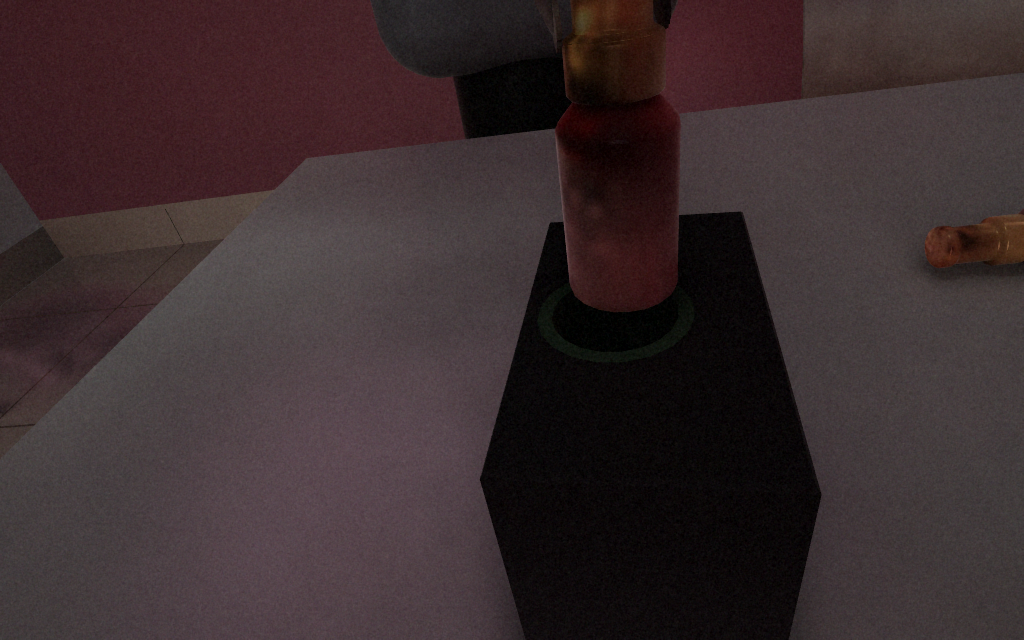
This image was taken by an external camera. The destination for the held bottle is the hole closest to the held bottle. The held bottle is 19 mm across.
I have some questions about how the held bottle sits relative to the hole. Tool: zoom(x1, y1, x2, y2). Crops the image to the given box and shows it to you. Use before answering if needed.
zoom(380, 0, 890, 510)
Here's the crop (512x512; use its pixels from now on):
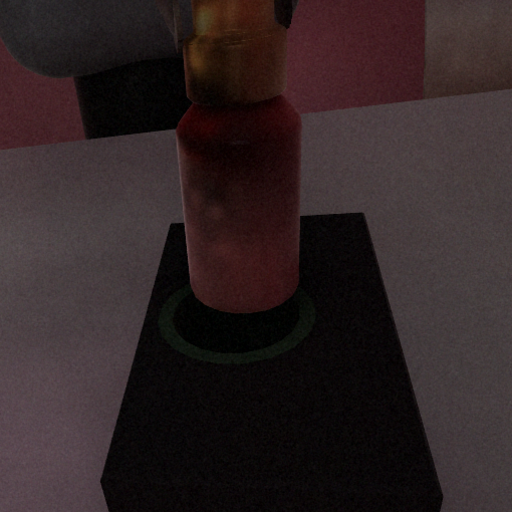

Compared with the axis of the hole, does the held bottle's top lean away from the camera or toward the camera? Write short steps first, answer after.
If it were straight, the held bottle would be seen about 56° from end-on
It's seen about 58° from end-on
Its top leans 58 - 56 = 2° away from the camera, so its bottom points toward the camera
Answer: Away

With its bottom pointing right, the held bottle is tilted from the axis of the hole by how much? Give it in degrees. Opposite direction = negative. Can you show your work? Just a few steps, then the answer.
Bottom at (244, 290)
30 mm back along its center line: (237, 123)
If it were straight, that would be at (234, 125)
The difference has a component of 3.2 px right
At about 6.71 px/mm, that's 3.2 / 6.71 = 0.5 mm
Its top leans asin(0.5 / 30) = 1° that way, so its bottom points left
Answer: -1

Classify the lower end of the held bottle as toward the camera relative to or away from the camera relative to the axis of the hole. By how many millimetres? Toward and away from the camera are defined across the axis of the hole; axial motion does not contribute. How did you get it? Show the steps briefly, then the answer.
Bottom at (244, 290), hole at (235, 313)
Gap along the axis ≈ 1.9 mm
Pushed straight in, it lands at (244, 299)
Its miss has a component of 13.5 px away from the camera
Scale that way ≈ 3.19 px/mm
Offset = 13.5 / 3.19 = 4.2 mm
Answer: Away, 4.2 mm
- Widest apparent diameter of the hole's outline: 127 px
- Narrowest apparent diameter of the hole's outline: 74 px
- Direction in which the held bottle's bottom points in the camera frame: [0.14, 0.82, 0.55]
